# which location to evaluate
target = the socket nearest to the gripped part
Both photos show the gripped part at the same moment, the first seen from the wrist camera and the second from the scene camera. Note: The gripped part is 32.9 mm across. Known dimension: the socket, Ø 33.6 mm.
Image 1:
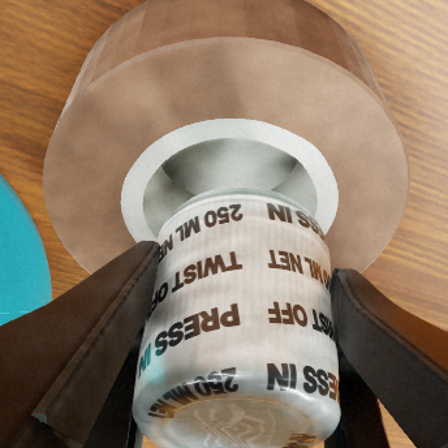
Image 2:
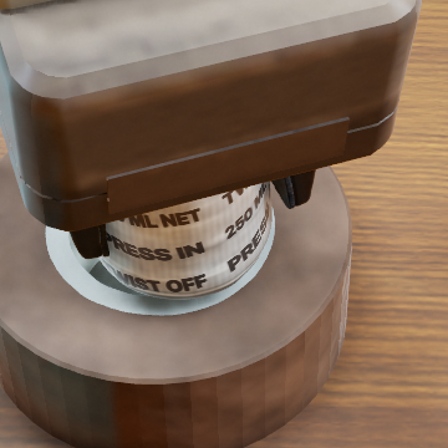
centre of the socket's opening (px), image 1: (230, 209)
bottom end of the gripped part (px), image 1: (242, 239)
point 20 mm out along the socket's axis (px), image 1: (232, 289)
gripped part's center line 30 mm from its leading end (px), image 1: (238, 387)
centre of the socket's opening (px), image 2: (161, 225)
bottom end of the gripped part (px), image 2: (181, 231)
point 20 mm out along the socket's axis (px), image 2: (155, 149)
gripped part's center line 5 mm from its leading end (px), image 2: (180, 215)
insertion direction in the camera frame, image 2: [-0.05, 0.63, 0.78]
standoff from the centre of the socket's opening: 3.1 mm
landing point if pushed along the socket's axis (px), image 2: (182, 242)
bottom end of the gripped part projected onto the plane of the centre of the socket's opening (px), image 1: (241, 228)
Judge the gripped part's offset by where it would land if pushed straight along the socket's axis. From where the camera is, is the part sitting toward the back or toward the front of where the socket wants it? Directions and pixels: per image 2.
front
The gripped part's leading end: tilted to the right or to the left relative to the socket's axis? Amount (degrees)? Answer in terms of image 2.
right, 1°
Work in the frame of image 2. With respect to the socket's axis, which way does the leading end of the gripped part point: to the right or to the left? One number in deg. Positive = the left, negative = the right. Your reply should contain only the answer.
-1
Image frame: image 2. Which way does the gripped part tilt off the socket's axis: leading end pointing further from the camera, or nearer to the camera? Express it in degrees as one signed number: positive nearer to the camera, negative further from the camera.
-6
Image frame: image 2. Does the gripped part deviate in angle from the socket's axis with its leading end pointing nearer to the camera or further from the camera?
further
